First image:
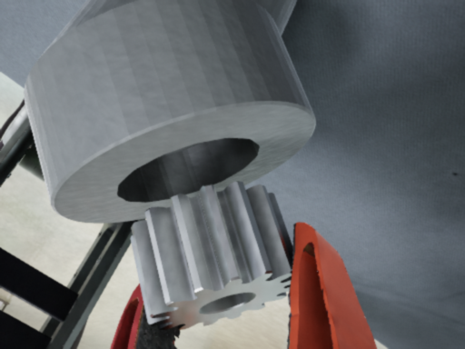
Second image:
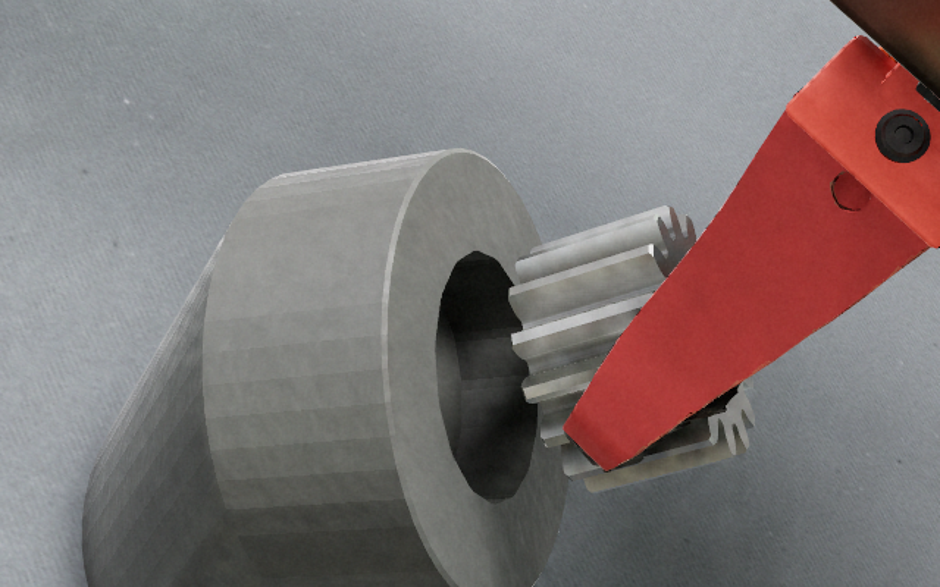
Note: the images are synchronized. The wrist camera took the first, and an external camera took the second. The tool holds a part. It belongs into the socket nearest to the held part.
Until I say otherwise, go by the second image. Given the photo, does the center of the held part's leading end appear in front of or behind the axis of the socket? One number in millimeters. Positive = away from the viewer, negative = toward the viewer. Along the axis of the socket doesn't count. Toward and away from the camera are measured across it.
-0.4
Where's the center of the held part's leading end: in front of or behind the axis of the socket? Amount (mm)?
0.4 mm in front
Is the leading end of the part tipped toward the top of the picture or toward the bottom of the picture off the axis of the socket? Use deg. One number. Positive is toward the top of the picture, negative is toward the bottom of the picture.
-10.0
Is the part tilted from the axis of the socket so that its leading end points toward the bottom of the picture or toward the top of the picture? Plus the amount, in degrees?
10.0 deg down
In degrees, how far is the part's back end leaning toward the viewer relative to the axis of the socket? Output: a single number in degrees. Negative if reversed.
+0.9
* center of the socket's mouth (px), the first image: [189, 172]
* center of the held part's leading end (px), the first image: [203, 218]
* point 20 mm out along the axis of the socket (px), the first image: [211, 236]
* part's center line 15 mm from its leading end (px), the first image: [217, 267]
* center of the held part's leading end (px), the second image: [566, 369]
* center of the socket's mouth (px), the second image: [489, 376]
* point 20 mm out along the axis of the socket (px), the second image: [600, 366]
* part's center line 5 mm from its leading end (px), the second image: [593, 362]
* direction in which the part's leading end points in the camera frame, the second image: [-0.87, 0.27, 0.40]
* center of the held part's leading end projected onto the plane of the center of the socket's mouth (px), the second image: [488, 376]
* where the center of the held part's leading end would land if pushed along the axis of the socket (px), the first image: [188, 173]
